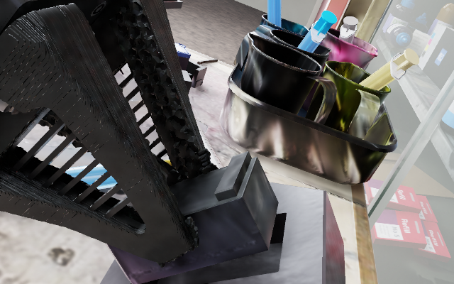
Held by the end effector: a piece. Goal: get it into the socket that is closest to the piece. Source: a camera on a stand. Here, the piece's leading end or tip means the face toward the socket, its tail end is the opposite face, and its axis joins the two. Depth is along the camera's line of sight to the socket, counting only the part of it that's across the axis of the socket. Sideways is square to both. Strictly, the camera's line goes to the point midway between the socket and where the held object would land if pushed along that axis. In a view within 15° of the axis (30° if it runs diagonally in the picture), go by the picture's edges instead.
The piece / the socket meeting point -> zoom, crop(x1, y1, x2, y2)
crop(20, 4, 300, 284)
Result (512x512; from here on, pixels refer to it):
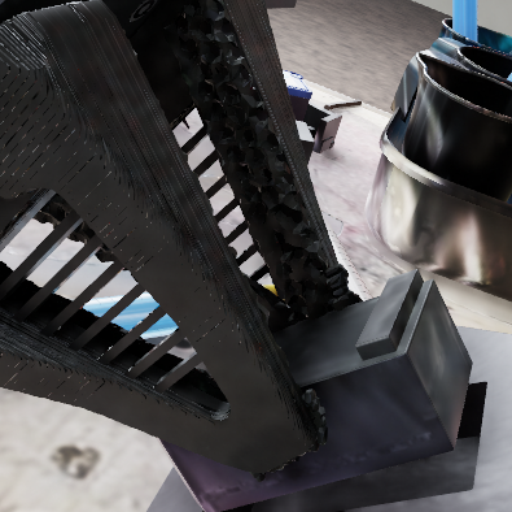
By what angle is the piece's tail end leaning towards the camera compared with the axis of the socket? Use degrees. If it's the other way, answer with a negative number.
-7
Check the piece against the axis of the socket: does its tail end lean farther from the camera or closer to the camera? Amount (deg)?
Farther, 7°
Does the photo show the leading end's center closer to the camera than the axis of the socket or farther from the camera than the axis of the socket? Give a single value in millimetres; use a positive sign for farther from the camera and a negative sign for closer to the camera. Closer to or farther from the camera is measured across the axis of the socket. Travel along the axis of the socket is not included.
0
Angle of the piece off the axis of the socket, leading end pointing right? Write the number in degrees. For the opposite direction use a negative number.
1
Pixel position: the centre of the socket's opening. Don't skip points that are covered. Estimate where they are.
(339, 455)
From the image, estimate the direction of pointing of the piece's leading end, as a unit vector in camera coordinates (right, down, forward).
[0.42, 0.86, 0.29]
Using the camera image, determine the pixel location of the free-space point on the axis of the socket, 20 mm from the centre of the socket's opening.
(298, 375)
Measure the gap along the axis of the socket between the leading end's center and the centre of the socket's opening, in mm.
4 mm
